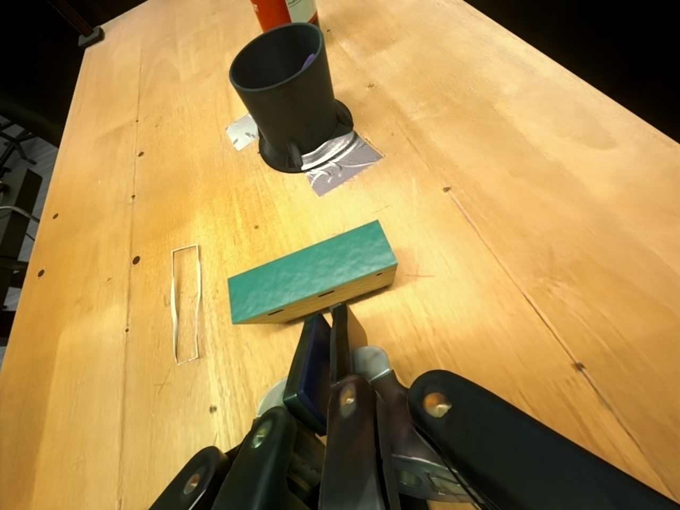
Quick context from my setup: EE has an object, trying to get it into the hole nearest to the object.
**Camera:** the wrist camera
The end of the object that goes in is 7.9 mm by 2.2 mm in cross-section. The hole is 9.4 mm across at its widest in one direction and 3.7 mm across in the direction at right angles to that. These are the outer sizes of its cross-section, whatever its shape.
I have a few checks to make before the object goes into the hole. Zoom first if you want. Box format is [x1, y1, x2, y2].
[280, 250, 380, 350]
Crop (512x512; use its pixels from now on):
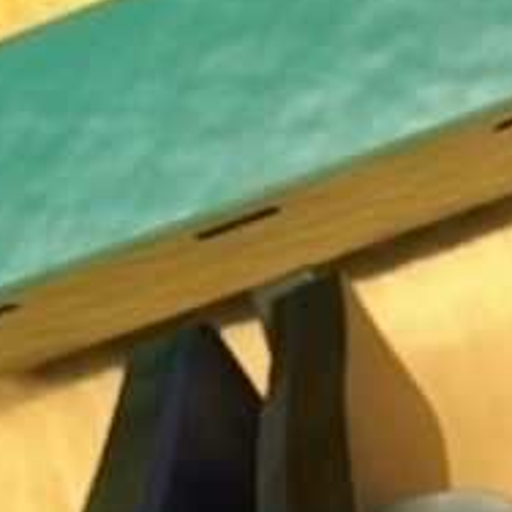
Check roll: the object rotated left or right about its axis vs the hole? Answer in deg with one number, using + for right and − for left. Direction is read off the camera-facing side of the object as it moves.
-22
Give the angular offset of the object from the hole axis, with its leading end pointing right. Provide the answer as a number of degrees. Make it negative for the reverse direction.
+1
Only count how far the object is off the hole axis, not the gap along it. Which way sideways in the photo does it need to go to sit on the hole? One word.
left
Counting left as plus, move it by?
3.0 mm
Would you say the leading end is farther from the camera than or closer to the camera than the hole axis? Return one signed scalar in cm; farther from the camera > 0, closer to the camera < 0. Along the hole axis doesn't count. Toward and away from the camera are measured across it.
-0.37
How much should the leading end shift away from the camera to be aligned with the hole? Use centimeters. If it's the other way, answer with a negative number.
+0.37
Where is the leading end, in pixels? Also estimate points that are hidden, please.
(283, 274)
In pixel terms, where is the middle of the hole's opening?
(237, 223)
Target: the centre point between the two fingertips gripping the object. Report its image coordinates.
(294, 390)
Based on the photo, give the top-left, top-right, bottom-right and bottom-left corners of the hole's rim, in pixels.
(190, 236), (274, 205), (282, 211), (201, 240)
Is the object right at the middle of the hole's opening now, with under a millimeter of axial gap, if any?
no
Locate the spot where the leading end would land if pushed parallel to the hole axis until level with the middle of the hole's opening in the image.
(262, 207)
